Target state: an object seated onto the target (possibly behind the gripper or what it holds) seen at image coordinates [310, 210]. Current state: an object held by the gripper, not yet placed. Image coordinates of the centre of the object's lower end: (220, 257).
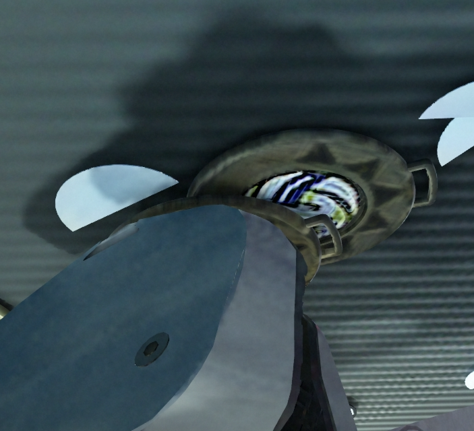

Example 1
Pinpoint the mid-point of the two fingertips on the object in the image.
(197, 263)

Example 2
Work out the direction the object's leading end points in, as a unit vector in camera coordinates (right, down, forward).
[-0.06, -0.81, 0.59]

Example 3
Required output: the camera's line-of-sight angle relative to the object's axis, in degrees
57.3

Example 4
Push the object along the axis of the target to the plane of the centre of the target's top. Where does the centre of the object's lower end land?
(219, 242)

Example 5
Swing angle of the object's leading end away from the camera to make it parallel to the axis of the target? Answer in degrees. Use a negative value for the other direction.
-1.1

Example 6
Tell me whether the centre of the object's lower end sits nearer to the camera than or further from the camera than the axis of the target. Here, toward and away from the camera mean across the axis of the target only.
further

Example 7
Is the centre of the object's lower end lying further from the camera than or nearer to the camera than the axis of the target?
further

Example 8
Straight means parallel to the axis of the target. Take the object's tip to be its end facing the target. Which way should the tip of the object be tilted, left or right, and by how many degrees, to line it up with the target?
Right, 1.9 degrees

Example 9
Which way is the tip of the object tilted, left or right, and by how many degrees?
Left, 1.9 degrees

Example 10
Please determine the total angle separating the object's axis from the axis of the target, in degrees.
2.2
